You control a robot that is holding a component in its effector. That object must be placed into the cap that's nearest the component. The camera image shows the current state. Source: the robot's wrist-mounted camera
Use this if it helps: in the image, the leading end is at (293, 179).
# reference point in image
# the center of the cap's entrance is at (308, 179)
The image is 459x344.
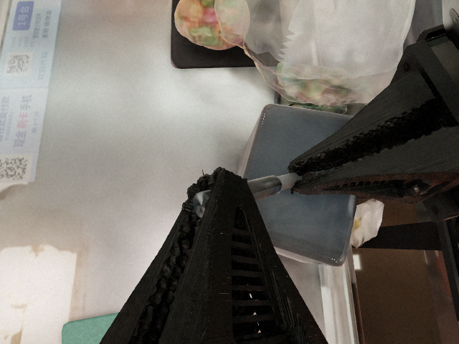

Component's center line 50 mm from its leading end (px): (246, 192)
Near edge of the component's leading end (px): (299, 180)
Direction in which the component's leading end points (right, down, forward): [0.62, -0.11, 0.78]
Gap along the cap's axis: 12 mm
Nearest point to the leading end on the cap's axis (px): (298, 177)
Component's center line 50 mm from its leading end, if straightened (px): (238, 166)
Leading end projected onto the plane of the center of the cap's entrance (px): (303, 181)

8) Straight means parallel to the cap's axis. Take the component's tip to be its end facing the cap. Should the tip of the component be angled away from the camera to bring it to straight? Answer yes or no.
no

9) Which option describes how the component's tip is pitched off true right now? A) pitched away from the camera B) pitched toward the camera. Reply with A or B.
A

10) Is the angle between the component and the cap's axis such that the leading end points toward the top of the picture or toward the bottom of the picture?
Up

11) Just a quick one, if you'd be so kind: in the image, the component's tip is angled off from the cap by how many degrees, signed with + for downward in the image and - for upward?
-13°

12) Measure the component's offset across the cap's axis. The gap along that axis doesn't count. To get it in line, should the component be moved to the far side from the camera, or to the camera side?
To the camera side, 3 mm.

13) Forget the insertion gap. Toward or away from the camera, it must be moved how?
Toward the camera
